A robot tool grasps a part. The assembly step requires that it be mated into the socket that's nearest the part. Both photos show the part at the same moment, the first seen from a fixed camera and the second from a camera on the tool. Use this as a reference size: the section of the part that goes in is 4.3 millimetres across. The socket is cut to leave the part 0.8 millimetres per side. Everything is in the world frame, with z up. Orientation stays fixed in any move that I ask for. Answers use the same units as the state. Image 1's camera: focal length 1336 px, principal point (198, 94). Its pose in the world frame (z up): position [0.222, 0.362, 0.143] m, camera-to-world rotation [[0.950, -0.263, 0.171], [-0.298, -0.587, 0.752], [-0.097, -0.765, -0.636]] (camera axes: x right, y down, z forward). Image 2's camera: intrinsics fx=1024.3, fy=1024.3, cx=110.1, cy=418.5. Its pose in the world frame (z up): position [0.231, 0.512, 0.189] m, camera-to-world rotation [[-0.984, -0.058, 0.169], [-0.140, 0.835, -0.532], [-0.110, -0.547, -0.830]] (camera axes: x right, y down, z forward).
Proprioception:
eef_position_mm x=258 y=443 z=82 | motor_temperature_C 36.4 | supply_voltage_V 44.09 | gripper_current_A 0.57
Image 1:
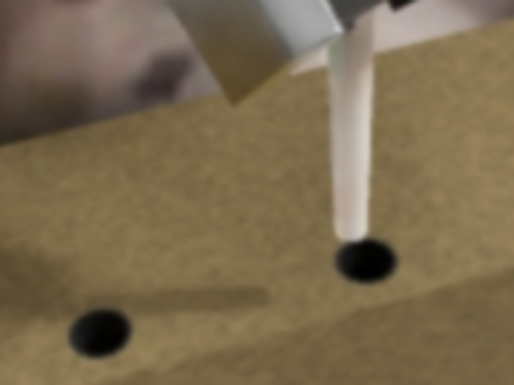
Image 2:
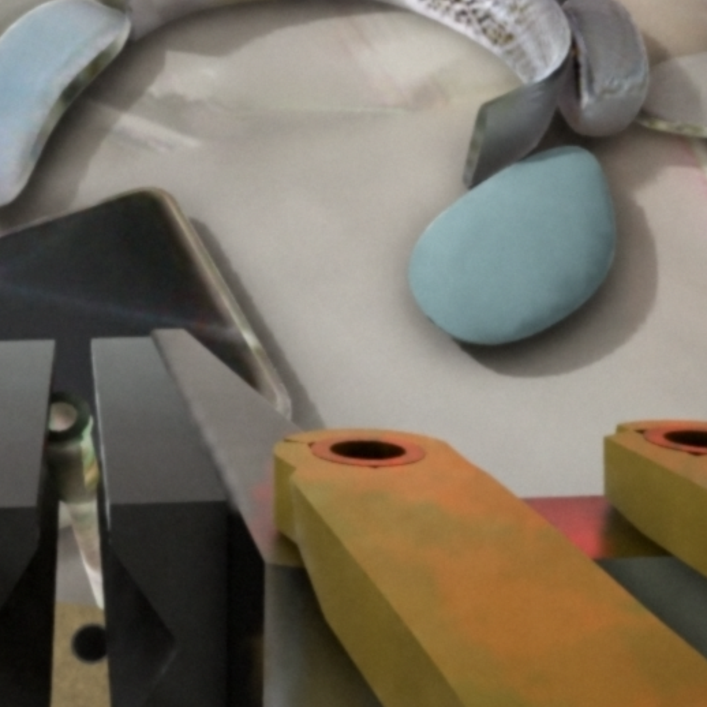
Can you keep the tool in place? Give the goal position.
x=258 y=443 z=82
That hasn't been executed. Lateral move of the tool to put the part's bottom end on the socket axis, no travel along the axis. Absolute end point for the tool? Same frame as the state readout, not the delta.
x=261 y=447 z=82
